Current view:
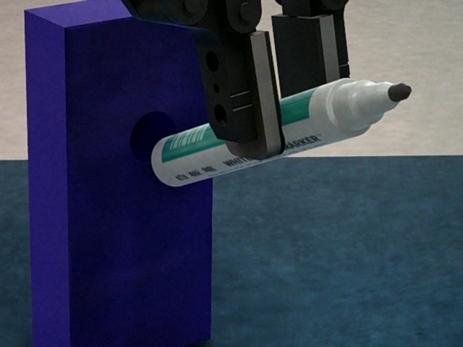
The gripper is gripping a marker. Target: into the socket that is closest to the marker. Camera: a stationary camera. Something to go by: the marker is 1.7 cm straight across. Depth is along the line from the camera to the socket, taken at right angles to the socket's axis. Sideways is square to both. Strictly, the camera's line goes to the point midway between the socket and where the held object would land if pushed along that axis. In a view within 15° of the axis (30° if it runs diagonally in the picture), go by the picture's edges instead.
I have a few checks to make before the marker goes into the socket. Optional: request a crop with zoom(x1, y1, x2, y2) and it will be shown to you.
zoom(50, 10, 250, 210)
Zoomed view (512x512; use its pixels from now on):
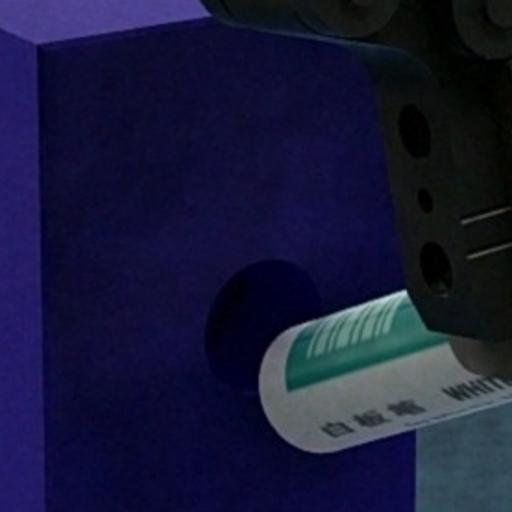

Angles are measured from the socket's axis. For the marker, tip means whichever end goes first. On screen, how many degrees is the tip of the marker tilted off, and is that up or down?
20°, down

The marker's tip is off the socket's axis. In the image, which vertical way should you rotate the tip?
Up

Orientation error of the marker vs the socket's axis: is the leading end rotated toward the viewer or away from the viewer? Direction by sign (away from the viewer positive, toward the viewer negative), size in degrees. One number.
+16

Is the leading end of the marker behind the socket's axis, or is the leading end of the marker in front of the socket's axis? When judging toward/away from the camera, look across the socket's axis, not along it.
Behind

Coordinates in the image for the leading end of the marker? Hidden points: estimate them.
(315, 388)

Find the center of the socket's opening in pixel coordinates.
(263, 327)

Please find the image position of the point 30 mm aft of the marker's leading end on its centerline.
(431, 352)

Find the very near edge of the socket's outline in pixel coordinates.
(213, 301)

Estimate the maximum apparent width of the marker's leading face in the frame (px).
131 px

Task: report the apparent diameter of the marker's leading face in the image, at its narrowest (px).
113 px

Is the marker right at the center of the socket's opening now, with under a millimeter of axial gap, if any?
No

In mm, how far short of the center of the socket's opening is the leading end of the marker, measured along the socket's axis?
12 mm

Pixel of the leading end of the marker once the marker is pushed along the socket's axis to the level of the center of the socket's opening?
(264, 362)
